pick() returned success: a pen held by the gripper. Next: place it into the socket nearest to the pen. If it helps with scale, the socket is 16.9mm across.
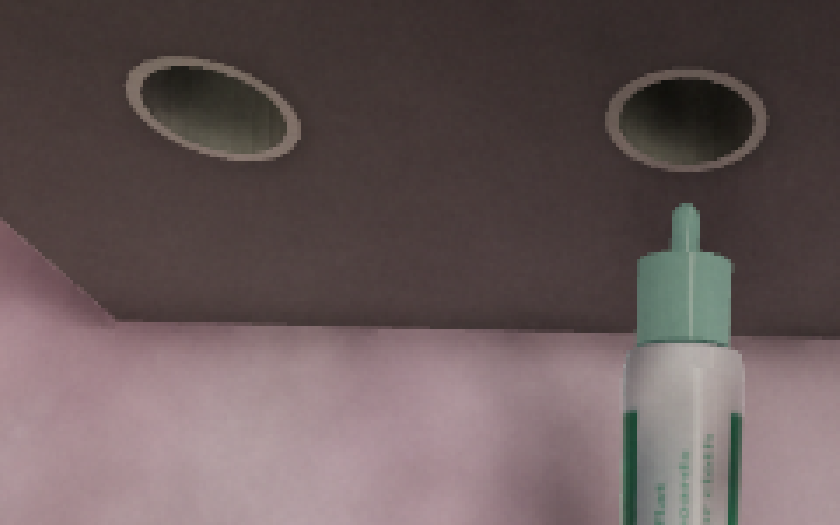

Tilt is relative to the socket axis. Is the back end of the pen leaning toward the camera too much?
No

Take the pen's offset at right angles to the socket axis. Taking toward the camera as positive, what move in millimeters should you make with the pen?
5.7 mm

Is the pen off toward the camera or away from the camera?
away from the camera

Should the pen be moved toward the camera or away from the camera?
toward the camera
